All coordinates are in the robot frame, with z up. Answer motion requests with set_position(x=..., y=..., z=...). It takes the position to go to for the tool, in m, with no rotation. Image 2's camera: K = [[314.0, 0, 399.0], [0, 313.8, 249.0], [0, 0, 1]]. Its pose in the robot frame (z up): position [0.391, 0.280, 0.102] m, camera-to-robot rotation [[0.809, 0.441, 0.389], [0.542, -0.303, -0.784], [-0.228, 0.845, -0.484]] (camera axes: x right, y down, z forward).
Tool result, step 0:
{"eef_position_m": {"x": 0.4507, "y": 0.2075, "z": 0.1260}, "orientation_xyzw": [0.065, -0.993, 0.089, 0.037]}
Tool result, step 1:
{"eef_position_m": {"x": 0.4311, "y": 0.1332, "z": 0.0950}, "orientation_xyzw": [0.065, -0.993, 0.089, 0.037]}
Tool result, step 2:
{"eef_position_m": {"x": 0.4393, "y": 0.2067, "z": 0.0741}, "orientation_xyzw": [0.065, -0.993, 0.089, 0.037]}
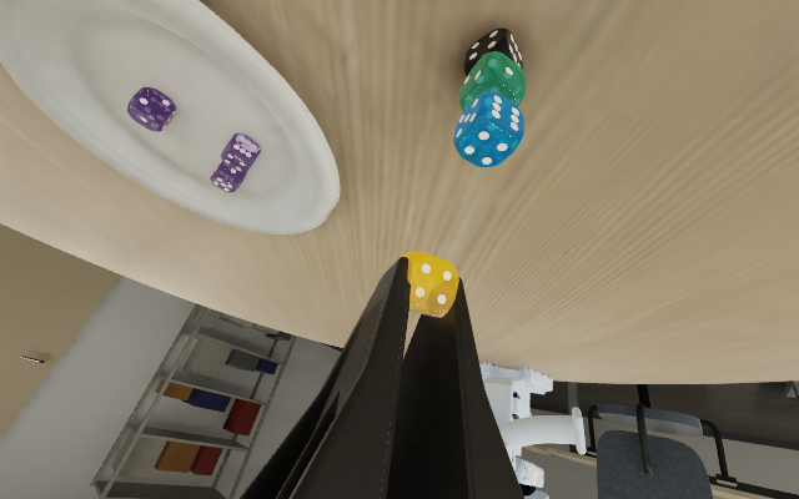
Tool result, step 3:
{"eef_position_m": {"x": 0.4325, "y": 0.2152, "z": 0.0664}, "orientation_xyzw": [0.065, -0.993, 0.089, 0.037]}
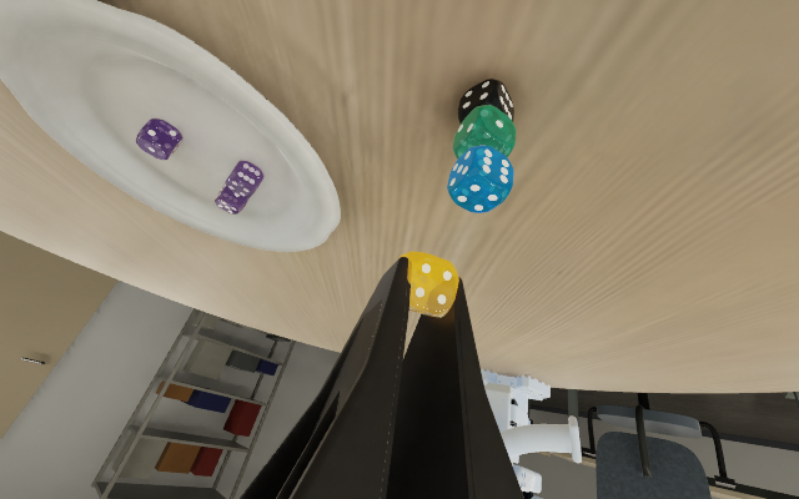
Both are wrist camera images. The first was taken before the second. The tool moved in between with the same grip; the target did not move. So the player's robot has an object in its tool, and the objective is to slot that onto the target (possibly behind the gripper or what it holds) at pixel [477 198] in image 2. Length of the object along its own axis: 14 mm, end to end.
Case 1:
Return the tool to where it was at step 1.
set_position(x=0.4311, y=0.1332, z=0.0950)
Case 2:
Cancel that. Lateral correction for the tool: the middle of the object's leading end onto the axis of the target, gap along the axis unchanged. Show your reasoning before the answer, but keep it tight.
Now at {"x": 0.4325, "y": 0.2152, "z": 0.0664}
Move by {"x": 0.0056, "y": 0.0092, "z": 0.0000}
x: 0.4325 + 0.0056 = 0.4381
y: 0.2152 + 0.0092 = 0.2244
z: 0.0664 + 0.0000 = 0.0664
=> set_position(x=0.4381, y=0.2244, z=0.0664)
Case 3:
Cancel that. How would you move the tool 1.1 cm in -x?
set_position(x=0.4215, y=0.2152, z=0.0664)
